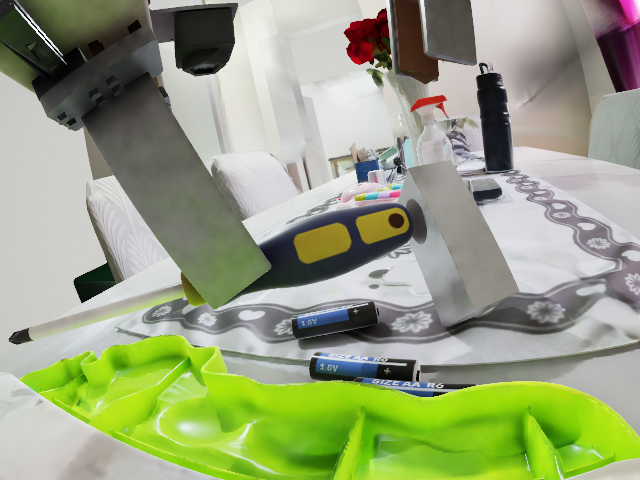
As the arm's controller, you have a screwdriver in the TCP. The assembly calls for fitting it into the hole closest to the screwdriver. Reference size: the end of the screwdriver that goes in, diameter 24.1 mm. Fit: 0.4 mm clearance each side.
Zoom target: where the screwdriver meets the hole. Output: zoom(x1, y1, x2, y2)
zoom(240, 120, 480, 360)
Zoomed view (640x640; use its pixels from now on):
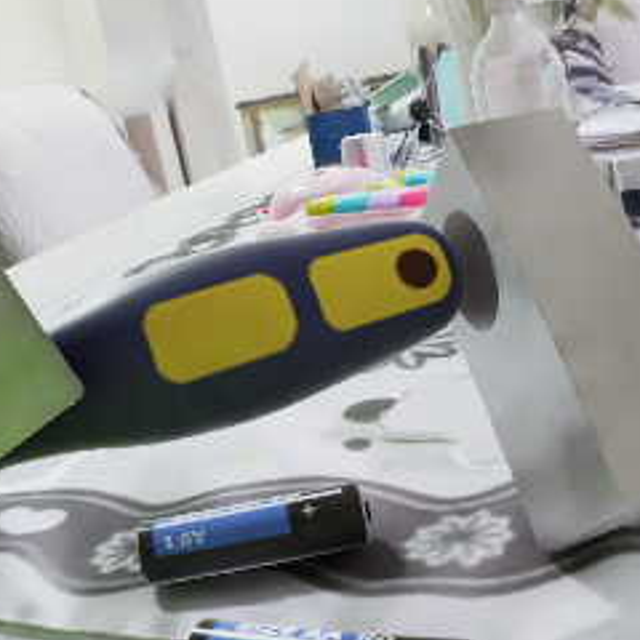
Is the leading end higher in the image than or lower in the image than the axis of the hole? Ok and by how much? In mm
higher, 1.5 mm
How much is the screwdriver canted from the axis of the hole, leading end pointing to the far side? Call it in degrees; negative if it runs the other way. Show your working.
If it were straight, the screwdriver would be seen about 69° from end-on
It's seen about 56° from end-on
Its tail end leans 69 - 56 = 13° to the near side, so its leading end points to the far side
Answer: 13
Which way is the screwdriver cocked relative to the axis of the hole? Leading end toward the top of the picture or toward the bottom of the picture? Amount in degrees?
up, 2°
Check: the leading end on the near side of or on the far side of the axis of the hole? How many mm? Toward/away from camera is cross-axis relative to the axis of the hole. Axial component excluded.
near side, 5.0 mm
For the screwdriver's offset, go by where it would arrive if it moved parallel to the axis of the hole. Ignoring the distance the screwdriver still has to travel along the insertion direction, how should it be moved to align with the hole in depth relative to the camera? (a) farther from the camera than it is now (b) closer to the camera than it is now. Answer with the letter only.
a
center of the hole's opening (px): (468, 271)
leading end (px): (435, 271)
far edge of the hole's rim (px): (446, 276)
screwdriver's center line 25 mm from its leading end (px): (323, 306)
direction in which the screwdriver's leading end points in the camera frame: [0.91, -0.27, 0.32]
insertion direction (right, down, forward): [0.96, -0.25, 0.09]
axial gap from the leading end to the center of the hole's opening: 9.0 mm
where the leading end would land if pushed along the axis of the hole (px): (476, 261)
